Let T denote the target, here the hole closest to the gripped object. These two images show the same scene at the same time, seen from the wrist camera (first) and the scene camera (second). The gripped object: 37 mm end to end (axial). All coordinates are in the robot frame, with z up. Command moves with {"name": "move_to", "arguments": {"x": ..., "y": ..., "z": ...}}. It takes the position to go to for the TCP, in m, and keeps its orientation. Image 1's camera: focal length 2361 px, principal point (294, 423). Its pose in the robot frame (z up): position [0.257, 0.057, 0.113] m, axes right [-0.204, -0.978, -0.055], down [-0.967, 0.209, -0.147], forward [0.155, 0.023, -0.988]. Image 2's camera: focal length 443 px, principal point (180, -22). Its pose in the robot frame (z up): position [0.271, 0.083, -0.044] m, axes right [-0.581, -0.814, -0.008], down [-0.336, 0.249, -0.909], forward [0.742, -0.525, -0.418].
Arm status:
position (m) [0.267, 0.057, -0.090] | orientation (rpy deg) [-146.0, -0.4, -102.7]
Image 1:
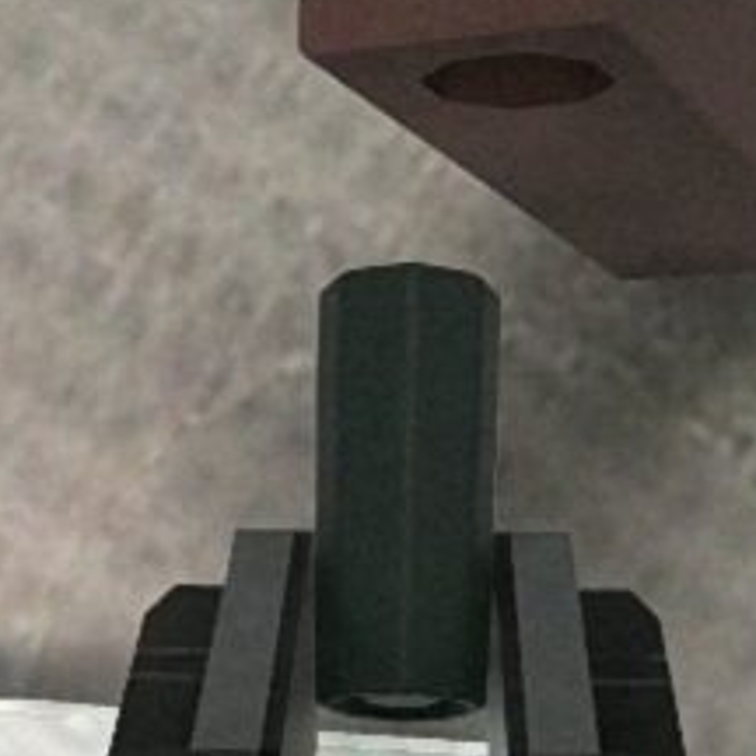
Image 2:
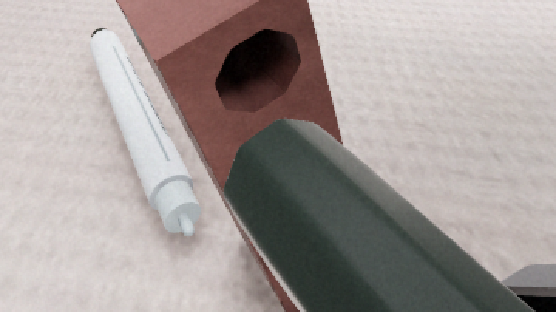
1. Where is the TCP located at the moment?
[0.267, 0.057, -0.090]
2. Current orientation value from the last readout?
[-146.0, -0.4, -102.7]
